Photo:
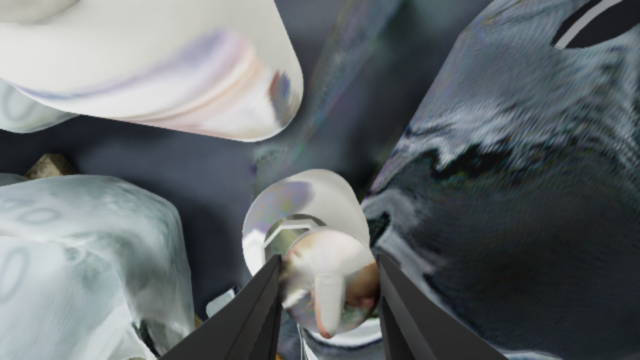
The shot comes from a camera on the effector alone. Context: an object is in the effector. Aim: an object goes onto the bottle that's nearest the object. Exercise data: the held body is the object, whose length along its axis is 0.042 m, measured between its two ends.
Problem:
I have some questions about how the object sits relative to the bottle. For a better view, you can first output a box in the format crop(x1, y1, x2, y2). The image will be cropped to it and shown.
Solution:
crop(260, 120, 500, 360)
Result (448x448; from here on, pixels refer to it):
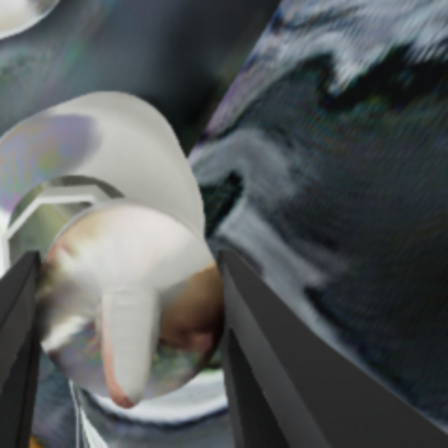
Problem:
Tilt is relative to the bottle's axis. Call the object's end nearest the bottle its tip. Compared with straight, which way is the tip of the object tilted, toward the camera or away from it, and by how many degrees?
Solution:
Away from the camera, 2°
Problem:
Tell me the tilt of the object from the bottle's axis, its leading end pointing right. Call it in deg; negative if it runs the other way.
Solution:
0
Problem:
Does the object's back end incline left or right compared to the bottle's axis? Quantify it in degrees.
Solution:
0°
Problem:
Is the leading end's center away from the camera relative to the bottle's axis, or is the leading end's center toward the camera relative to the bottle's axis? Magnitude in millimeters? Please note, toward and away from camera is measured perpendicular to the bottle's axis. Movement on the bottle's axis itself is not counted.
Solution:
Away, 0.3 mm
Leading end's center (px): (129, 282)
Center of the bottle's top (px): (69, 261)
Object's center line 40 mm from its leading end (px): (126, 389)
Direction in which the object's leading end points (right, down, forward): [0.04, -0.05, 1.00]
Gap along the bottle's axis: 2.8 mm
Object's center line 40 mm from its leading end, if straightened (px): (122, 397)
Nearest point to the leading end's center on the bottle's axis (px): (67, 266)
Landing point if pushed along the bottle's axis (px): (129, 276)
